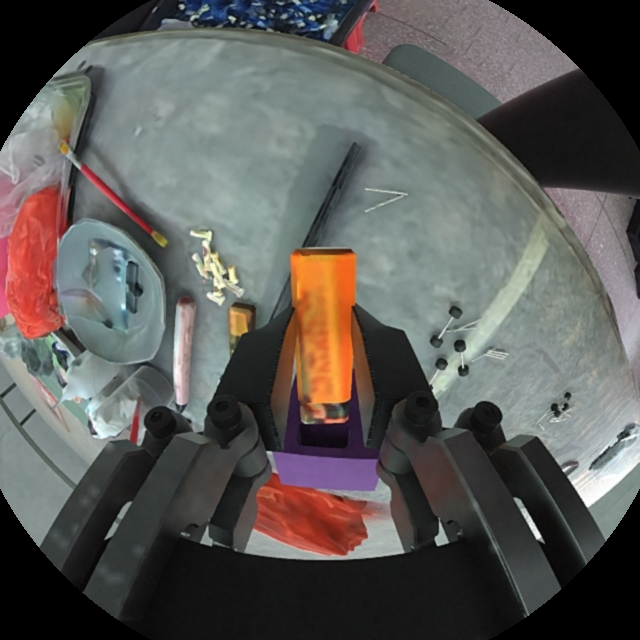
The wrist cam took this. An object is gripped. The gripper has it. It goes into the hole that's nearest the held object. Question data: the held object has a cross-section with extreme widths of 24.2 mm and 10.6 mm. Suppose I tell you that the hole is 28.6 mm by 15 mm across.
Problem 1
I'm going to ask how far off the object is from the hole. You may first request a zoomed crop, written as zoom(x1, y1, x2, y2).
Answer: zoom(200, 240, 480, 520)
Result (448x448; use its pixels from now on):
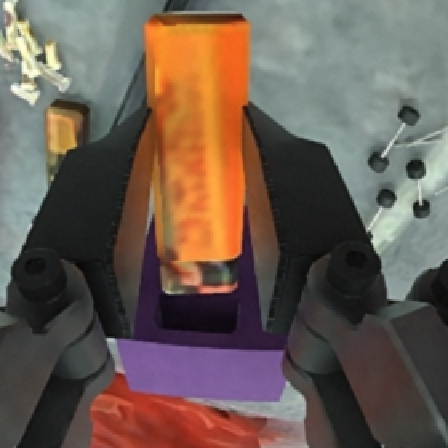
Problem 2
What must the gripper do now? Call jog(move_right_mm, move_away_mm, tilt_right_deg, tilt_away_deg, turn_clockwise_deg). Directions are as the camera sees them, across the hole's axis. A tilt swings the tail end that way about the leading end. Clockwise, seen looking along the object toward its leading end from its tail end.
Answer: jog(-0.7, -0.4, 0, -6, 8)
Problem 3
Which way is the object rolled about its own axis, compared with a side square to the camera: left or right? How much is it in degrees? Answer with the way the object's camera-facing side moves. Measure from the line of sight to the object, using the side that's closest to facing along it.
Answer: 2° right
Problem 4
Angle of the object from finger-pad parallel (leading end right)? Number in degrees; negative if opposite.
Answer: 0
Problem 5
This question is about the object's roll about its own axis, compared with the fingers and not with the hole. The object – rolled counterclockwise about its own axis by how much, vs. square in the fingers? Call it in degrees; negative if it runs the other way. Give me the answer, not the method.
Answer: 2
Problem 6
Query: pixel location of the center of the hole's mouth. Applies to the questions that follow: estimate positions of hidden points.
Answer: (196, 314)
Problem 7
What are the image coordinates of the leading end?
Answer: (199, 286)
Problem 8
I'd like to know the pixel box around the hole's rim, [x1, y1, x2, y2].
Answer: [153, 294, 239, 333]
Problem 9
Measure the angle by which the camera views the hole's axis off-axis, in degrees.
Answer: 37
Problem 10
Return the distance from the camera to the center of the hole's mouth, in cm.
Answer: 14.0 cm
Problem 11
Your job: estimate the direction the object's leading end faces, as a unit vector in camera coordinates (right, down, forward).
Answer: [0.01, 0.94, 0.35]
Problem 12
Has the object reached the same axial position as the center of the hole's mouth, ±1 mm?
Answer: No
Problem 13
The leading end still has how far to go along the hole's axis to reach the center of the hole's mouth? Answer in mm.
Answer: 14 mm
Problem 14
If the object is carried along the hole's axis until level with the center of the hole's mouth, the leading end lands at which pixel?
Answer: (199, 313)
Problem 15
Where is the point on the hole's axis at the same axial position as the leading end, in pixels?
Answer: (196, 287)
